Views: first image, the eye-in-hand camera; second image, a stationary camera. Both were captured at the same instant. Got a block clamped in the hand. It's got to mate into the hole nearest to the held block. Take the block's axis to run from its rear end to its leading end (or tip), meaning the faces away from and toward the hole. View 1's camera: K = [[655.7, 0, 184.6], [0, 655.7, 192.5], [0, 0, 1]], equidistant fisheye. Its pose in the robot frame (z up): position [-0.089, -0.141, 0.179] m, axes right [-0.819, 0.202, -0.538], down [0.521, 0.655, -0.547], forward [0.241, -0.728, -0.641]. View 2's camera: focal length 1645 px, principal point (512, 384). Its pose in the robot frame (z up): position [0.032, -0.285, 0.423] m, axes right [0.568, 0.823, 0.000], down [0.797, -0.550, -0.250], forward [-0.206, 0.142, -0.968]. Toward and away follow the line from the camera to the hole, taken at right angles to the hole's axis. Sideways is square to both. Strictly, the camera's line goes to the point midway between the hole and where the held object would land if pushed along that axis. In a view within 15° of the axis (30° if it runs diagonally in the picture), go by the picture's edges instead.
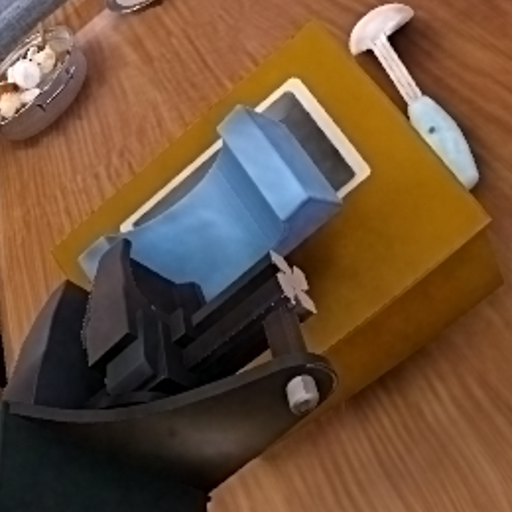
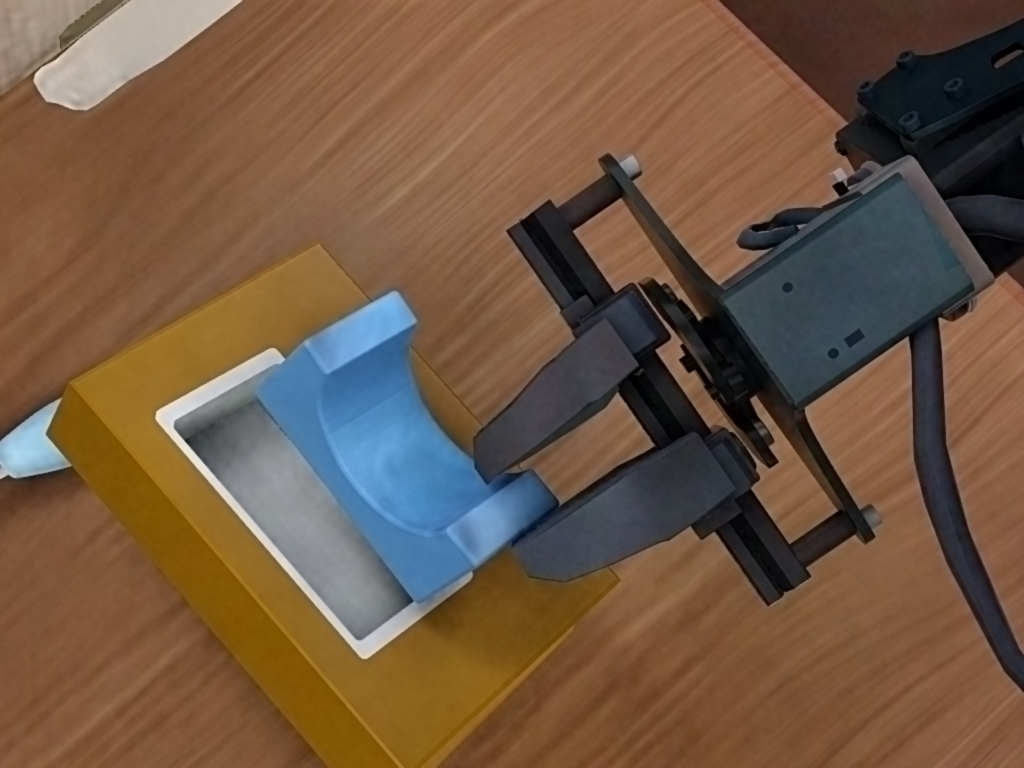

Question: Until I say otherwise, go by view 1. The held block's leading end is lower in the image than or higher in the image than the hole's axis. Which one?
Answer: lower

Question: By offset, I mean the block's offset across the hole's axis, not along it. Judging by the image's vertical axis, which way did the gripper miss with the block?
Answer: Down

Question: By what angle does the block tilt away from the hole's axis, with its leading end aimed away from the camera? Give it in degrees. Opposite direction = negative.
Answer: -4.6

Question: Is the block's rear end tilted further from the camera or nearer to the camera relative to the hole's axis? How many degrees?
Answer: further, 4.6 degrees

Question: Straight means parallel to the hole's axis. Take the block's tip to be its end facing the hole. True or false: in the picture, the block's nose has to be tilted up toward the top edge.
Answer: False

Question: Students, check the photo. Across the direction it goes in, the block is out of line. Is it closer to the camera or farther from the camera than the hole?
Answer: Closer

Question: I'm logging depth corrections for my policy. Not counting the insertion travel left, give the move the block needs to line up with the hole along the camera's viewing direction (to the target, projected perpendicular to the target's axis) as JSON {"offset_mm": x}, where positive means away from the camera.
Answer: {"offset_mm": 5}
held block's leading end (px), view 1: (233, 234)
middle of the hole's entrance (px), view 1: (239, 201)
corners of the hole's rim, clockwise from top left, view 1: (128, 227), (288, 88), (360, 172), (188, 313)
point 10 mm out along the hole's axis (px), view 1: (229, 197)
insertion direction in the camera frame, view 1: [0.35, 0.12, 0.93]
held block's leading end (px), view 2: (377, 470)
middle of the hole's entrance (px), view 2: (316, 496)
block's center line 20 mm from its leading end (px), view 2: (415, 437)
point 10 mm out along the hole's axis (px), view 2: (331, 477)
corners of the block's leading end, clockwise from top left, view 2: (251, 392), (339, 336), (498, 544), (418, 610)
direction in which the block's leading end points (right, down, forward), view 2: [-0.49, 0.41, 0.77]
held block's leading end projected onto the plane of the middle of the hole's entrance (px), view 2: (359, 493)
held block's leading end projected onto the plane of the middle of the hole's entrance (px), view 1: (244, 236)

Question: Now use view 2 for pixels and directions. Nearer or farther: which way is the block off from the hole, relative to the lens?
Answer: Farther

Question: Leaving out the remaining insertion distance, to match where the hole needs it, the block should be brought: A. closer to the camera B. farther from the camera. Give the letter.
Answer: A
